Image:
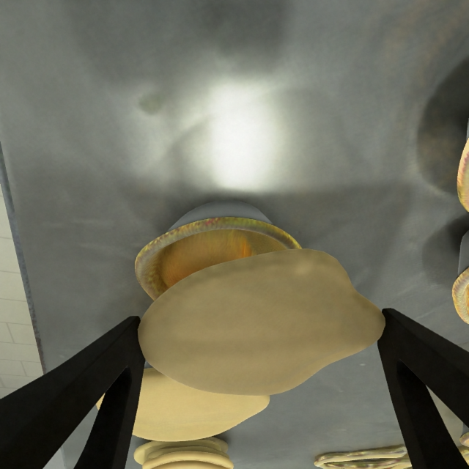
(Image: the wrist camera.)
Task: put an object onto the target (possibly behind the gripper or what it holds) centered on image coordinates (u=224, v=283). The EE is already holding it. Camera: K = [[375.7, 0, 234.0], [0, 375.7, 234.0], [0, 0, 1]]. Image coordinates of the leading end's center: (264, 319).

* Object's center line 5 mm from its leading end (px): (265, 334)
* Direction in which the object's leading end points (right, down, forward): [0.00, -0.72, 0.70]
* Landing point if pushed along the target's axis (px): (261, 290)
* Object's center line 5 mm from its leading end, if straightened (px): (265, 334)
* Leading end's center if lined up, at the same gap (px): (223, 312)

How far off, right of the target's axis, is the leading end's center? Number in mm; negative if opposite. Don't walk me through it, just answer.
12

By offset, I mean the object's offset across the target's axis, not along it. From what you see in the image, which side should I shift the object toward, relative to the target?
The left

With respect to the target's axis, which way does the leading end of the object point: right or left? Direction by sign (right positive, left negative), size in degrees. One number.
1.2

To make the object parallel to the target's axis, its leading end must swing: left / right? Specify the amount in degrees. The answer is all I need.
Left, 1.2°

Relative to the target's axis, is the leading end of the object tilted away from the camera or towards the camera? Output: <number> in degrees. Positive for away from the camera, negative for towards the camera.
1.2

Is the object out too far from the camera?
Yes
